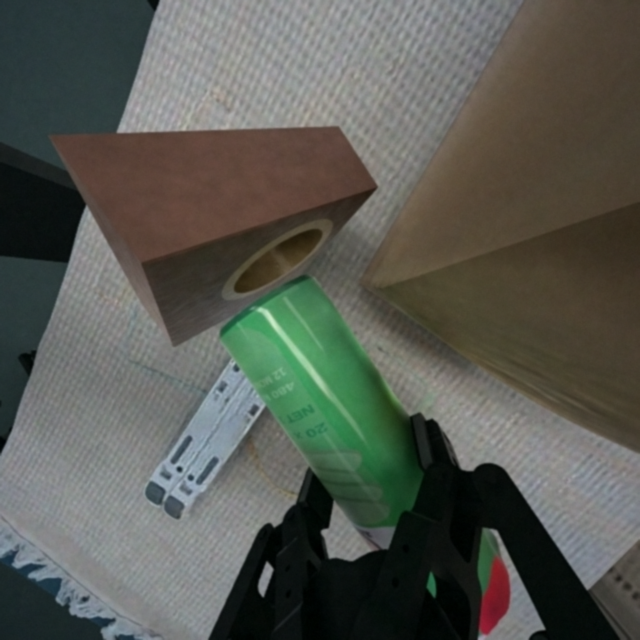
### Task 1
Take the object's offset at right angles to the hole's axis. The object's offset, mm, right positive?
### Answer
-22 mm
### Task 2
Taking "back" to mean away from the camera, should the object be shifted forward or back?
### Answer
back
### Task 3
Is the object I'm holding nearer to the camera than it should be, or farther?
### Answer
It's nearer than it should be.
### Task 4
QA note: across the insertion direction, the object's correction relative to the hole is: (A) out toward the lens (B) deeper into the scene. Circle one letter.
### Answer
B
